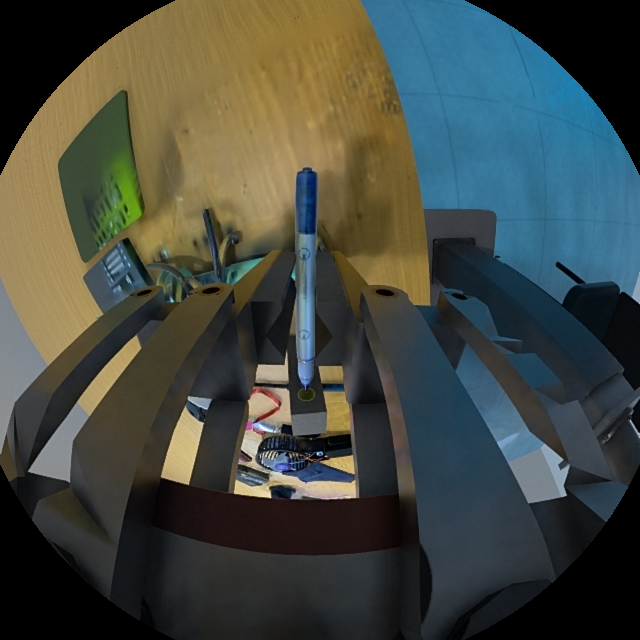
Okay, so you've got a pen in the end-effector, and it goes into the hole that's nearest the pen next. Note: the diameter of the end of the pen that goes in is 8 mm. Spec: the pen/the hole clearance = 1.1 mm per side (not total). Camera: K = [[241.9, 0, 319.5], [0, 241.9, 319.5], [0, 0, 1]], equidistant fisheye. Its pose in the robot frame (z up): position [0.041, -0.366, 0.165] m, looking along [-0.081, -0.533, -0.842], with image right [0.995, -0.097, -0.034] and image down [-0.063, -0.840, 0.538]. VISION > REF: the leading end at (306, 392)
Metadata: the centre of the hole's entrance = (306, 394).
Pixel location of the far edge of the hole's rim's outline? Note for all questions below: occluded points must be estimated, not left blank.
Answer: (306, 388)
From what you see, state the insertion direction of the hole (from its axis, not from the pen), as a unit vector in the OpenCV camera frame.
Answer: [-0.02, 0.84, 0.54]
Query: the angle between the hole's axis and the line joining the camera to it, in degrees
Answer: 40 degrees
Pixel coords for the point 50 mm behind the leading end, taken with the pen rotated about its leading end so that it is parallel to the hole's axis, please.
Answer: (304, 327)
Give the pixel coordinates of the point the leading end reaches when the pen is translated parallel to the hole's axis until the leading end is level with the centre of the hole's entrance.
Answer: (306, 394)
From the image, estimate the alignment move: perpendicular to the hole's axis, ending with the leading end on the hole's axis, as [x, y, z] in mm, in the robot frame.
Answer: [0.1, 0.0, 0.0]
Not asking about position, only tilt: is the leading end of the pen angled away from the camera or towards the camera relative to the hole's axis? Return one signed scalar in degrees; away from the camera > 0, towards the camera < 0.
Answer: -6
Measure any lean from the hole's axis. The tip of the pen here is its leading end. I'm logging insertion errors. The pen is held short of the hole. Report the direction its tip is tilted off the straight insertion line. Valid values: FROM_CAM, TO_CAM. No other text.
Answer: TO_CAM
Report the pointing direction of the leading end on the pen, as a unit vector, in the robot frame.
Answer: [-0.12, -0.99, 0.10]
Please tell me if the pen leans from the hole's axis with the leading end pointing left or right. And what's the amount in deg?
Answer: Left, 1 degree
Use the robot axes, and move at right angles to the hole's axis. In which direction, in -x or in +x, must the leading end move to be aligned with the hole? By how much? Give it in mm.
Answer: +x, 0.1 mm
